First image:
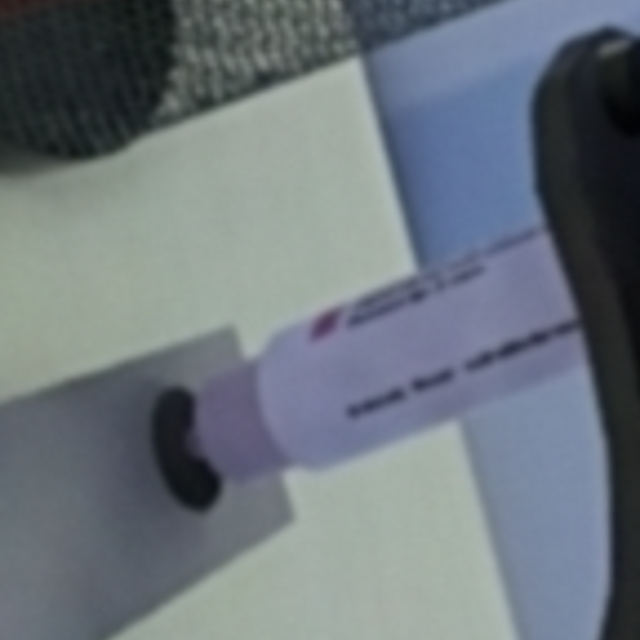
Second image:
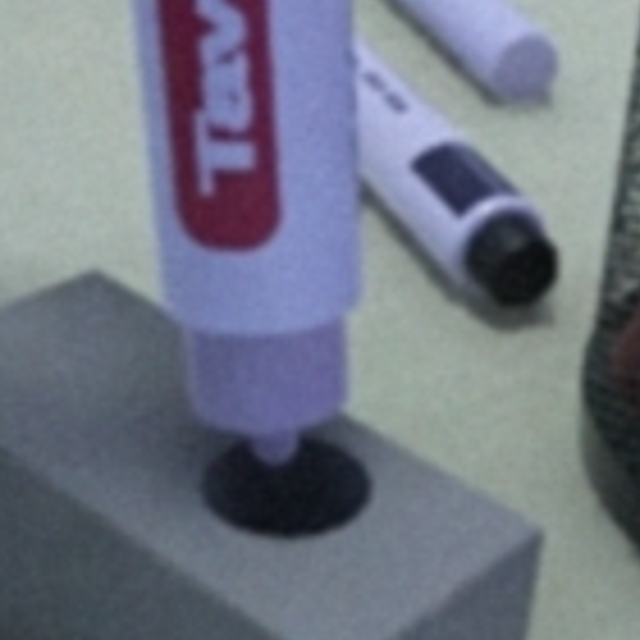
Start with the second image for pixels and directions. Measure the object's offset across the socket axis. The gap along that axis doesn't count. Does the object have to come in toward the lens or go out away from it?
in
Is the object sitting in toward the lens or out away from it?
out
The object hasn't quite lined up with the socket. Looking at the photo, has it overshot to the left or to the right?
It has overshot to the left.
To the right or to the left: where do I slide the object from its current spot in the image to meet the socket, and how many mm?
To the right, 1.1 mm
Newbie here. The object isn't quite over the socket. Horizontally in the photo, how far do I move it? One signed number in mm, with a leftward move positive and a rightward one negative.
-1.1 mm
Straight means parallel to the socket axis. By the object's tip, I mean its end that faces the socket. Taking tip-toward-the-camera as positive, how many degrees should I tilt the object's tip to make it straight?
-7 degrees
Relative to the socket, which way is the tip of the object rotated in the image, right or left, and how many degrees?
Right, 6 degrees
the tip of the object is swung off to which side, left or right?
right
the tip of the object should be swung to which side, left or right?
left
